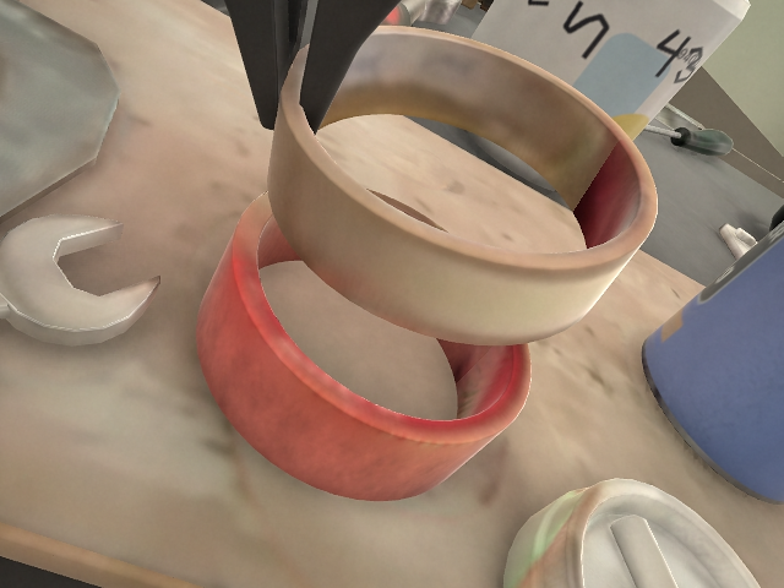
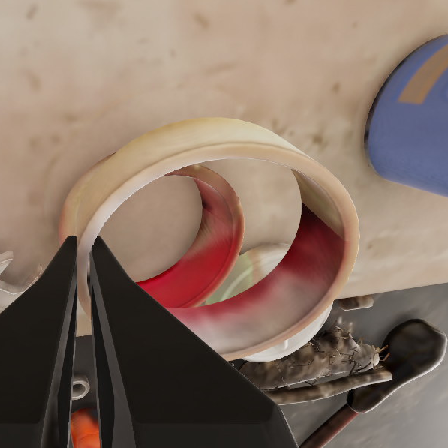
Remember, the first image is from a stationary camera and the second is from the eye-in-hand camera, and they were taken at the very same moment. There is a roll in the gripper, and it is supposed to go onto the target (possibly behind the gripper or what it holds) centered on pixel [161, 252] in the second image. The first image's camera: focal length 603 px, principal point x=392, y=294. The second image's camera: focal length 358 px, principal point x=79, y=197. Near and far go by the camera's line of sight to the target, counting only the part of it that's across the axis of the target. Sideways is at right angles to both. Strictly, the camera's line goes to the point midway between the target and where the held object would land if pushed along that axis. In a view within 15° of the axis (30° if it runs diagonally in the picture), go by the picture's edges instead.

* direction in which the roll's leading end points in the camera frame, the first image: [-0.26, 0.65, 0.71]
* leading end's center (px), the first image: x=442, y=206
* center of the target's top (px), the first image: x=396, y=293
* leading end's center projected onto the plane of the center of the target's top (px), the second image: x=171, y=212
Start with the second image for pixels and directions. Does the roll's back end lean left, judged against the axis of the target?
yes
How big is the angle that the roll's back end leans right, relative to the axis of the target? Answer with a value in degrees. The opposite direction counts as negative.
-14
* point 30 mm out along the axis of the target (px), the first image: x=467, y=198
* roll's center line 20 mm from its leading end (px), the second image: x=208, y=268
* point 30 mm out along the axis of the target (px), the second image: x=198, y=297
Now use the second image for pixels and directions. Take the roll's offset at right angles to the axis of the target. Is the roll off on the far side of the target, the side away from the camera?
No
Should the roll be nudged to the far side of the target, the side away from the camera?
Yes
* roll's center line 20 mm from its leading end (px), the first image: x=472, y=137
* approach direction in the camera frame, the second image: [-0.22, -0.38, 0.90]
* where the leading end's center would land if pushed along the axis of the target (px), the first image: x=409, y=251
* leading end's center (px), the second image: x=191, y=231
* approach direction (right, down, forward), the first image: [-0.48, 0.64, 0.60]
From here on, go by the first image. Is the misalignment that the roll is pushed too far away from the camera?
Yes
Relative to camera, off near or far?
Far
